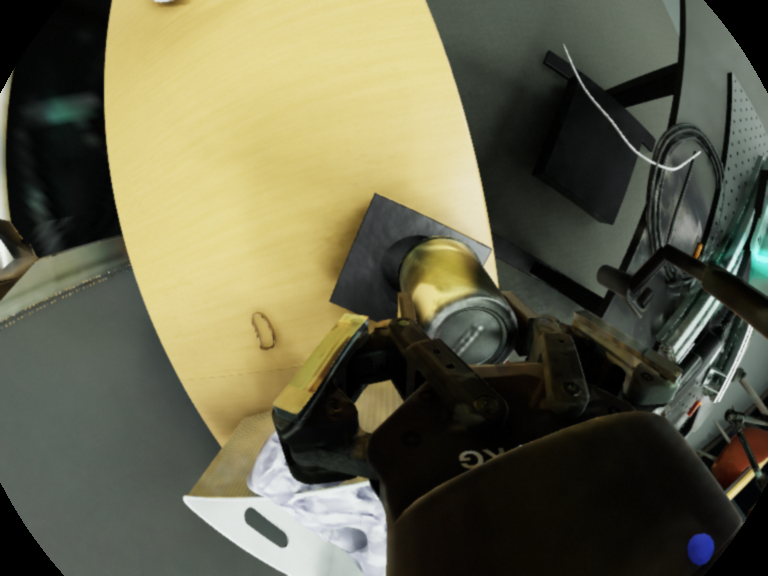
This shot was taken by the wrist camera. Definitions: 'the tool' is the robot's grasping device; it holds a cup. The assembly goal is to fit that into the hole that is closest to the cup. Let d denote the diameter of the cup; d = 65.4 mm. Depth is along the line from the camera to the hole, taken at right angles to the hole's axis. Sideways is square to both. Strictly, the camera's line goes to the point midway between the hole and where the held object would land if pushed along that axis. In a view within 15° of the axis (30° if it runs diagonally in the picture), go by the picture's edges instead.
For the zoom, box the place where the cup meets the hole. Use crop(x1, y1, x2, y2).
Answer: crop(290, 170, 520, 400)
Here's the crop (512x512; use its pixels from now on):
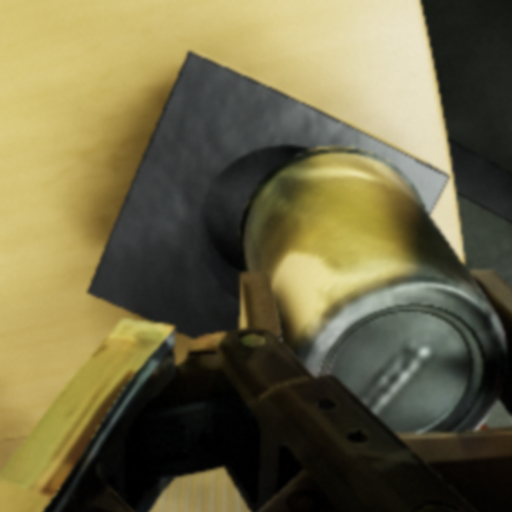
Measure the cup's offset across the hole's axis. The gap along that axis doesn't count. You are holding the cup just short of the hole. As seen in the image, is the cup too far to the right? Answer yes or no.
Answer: Yes
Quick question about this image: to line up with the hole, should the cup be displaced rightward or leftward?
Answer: It should be displaced leftward.
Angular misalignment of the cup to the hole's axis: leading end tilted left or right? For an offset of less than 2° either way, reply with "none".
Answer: none
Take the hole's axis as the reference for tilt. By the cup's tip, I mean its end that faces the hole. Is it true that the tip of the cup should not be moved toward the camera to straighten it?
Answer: Yes
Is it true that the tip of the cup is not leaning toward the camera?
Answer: No
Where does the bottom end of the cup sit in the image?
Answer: (335, 240)
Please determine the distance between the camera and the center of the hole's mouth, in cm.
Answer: 24.4 cm
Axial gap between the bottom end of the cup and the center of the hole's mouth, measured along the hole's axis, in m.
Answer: Can't tell exactly at this size: roughly 0.0140 to 0.0390 m. A closer look would help.
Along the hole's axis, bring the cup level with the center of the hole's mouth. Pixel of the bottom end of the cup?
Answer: (327, 223)
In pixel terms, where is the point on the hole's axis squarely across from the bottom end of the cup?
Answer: (291, 250)
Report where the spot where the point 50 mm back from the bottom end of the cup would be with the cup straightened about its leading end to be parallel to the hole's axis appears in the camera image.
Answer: (360, 292)
